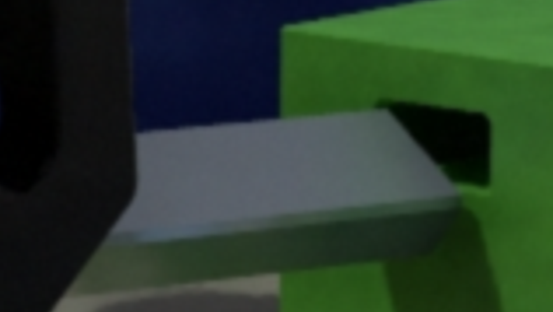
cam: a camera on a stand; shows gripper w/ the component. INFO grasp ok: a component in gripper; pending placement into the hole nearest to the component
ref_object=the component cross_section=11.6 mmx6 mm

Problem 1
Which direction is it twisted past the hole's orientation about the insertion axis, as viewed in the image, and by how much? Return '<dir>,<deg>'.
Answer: clockwise,36.1
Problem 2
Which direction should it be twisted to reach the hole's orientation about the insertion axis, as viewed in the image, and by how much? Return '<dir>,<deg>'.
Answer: counterclockwise,36.1
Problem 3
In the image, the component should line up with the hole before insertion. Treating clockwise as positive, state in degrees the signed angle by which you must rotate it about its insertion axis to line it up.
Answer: -36.1°
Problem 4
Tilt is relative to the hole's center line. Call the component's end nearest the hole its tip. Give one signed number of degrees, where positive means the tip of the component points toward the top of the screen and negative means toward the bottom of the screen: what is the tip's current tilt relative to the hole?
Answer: -3.5
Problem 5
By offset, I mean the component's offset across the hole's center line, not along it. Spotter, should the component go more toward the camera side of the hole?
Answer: Yes
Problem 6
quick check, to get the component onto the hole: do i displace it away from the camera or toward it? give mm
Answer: toward the camera, 2.3 mm
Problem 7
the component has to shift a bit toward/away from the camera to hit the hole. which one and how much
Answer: toward, 2.3 mm
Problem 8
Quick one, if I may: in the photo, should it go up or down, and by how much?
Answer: Up, 2.2 mm
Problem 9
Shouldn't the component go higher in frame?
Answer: Yes
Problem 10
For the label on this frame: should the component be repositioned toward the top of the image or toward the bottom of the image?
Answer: Top
